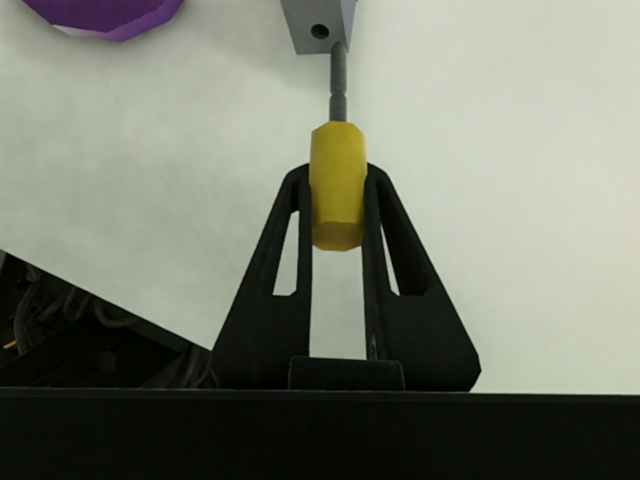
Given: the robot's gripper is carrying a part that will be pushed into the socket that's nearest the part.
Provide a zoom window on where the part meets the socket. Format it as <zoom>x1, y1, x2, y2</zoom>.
<zoom>280, 10, 400, 130</zoom>
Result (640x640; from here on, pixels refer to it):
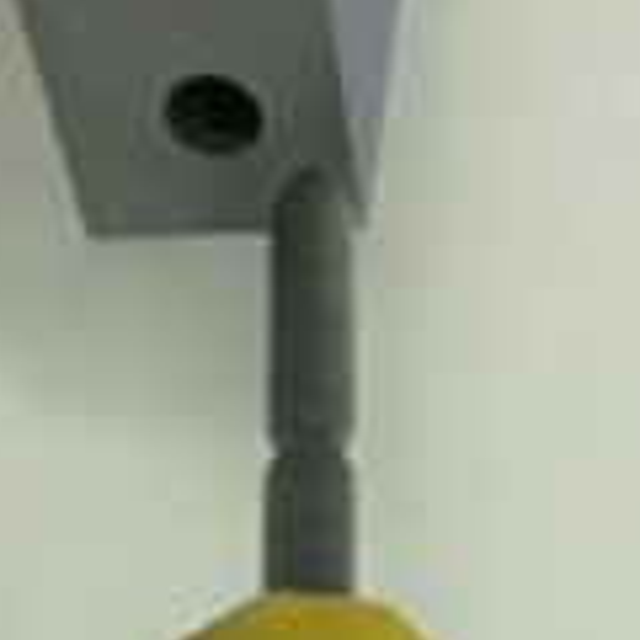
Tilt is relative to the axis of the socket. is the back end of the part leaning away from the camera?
no
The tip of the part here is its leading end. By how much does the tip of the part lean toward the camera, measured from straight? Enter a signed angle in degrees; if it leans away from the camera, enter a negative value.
-11°
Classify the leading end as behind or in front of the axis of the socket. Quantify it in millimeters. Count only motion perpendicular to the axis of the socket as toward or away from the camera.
Behind, 1.6 mm
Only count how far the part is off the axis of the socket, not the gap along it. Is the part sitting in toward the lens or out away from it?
out
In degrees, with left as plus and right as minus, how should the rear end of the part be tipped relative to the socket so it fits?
+5°
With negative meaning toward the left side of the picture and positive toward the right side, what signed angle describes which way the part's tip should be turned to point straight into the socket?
+5°
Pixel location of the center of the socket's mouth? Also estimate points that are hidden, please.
(213, 116)
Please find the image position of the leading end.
(312, 186)
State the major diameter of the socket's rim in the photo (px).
99 px
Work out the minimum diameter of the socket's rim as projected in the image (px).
79 px
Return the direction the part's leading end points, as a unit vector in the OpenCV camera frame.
[0.03, -0.88, 0.48]
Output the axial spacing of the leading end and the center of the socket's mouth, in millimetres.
2.9 mm
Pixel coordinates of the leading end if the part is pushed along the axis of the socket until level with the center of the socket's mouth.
(317, 154)
